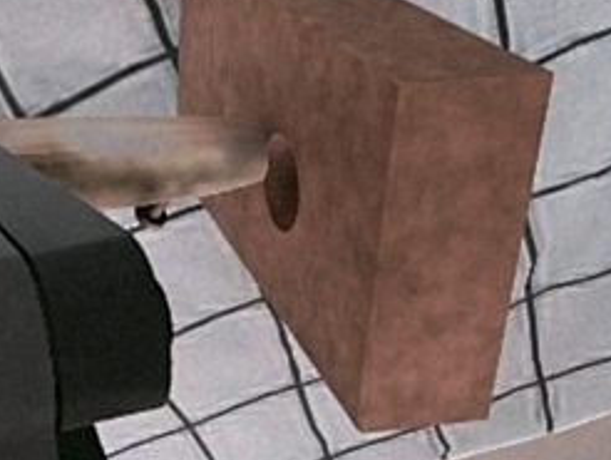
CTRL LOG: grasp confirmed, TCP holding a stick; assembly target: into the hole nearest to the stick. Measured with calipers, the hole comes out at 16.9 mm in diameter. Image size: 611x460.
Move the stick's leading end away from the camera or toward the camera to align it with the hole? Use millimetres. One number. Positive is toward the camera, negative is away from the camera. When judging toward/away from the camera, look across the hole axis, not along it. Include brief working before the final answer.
Leading end at (258, 151), hole at (280, 183)
Gap along the axis ≈ 1.7 mm
Pushed straight in, it lands at (268, 150)
Its miss has a component of 9.4 px away from the camera
Scale that way ≈ 2.05 px/mm
Offset = 9.4 / 2.05 = 4.6 mm
=> 4.6
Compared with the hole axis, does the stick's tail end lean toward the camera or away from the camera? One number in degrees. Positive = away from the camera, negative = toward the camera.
0
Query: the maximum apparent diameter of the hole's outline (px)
100 px
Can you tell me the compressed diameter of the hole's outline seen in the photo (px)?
36 px
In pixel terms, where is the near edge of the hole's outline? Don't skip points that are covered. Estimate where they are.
(299, 182)
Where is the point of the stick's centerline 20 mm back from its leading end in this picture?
(146, 160)
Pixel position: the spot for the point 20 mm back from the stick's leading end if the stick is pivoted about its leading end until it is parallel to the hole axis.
(146, 160)
